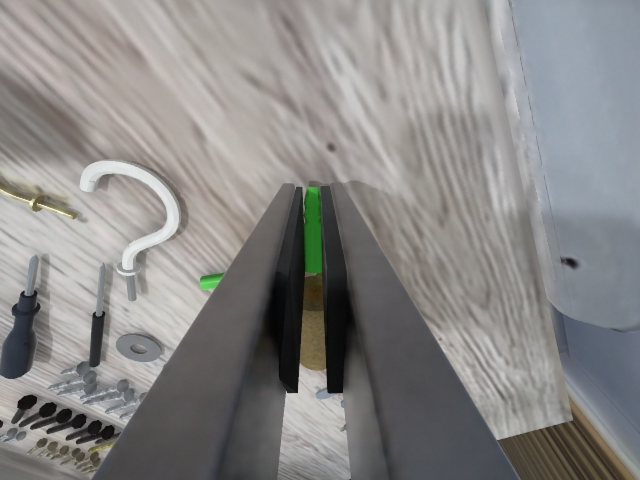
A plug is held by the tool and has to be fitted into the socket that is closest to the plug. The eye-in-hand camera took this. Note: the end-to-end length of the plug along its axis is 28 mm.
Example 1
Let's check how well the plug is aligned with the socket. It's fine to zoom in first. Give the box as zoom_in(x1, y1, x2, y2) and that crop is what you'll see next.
zoom_in(220, 170, 390, 340)
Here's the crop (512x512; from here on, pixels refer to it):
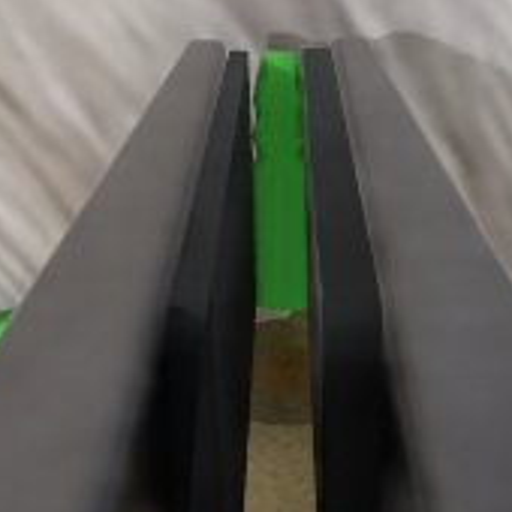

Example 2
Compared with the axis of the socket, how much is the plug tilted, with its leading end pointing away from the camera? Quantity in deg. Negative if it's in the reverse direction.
-23

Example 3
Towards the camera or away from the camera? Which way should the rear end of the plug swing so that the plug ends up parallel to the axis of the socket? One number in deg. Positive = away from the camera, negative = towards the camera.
-23

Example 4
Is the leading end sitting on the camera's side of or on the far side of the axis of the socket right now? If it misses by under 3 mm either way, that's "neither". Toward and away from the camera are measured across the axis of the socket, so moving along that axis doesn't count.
far side
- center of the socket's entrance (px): (288, 367)
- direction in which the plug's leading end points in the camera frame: [0.02, 0.99, 0.16]
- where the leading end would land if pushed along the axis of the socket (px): (286, 342)
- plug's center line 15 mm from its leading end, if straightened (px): (280, 189)
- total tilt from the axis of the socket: 23°
